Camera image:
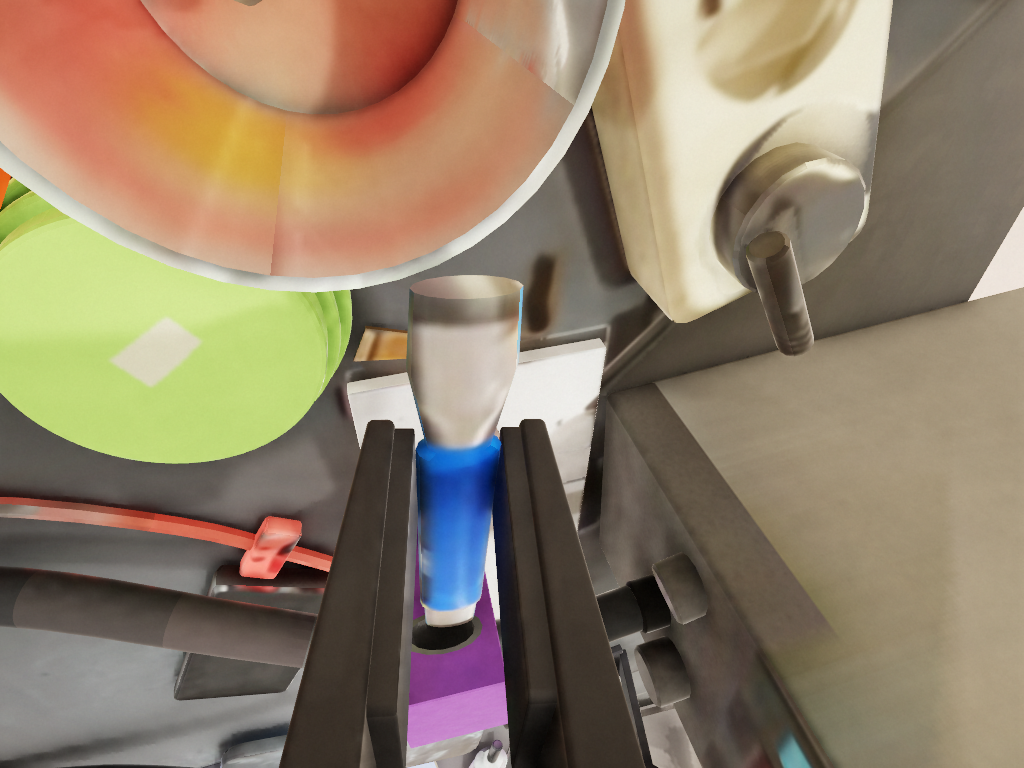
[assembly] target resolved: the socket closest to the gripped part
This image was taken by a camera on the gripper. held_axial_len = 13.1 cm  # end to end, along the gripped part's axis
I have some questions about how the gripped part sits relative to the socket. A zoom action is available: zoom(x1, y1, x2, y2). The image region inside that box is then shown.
zoom(310, 450, 520, 660)
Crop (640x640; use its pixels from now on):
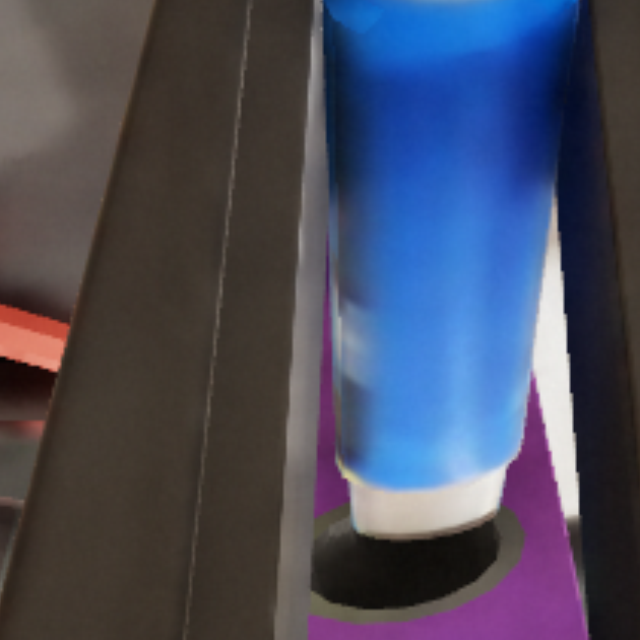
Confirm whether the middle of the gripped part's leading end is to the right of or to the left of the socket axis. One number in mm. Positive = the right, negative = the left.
3.1
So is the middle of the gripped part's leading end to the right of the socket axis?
yes
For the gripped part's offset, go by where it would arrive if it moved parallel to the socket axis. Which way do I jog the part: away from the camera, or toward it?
toward
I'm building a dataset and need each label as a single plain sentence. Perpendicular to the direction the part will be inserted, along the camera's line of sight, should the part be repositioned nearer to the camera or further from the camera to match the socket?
It should be repositioned nearer to the camera.
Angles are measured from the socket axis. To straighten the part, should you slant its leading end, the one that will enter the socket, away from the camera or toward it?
toward
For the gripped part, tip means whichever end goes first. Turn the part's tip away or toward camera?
toward
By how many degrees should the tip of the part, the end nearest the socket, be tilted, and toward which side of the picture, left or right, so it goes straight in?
4° to the right
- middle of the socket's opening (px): [401, 553]
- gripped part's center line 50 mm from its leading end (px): [437, 330]
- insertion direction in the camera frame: [0.03, 0.75, 0.66]
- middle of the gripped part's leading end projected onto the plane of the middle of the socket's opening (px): [428, 526]
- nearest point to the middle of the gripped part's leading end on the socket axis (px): [398, 542]
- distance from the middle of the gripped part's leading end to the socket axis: 3.5 mm
